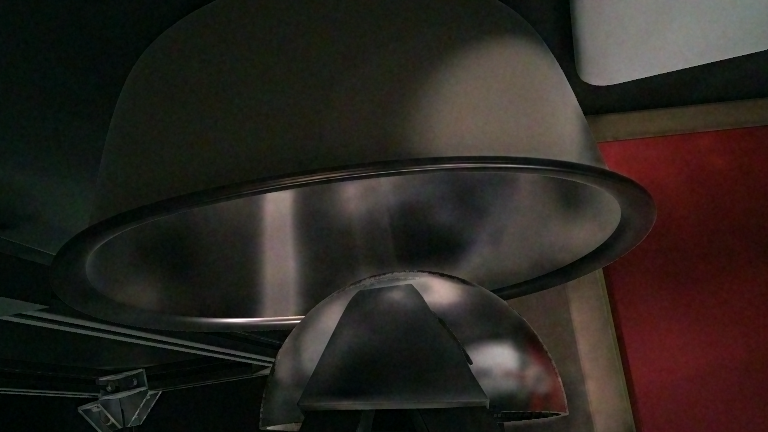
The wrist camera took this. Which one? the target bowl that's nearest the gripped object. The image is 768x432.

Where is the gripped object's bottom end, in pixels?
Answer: (405, 278)

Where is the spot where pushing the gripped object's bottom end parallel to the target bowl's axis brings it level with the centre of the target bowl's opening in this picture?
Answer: (403, 261)

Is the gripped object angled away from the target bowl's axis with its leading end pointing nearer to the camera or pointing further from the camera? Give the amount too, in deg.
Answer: Further, 1°

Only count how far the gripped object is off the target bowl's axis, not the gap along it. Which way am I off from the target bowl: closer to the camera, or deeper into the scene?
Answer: Closer to the camera.

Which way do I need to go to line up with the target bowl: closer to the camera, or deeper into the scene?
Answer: Deeper into the scene.

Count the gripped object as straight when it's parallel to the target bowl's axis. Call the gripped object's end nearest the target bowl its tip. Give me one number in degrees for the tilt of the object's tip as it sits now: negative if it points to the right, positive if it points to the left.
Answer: -4°

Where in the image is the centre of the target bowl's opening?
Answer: (362, 272)

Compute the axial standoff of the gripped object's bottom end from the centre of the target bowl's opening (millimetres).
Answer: 3.8 mm
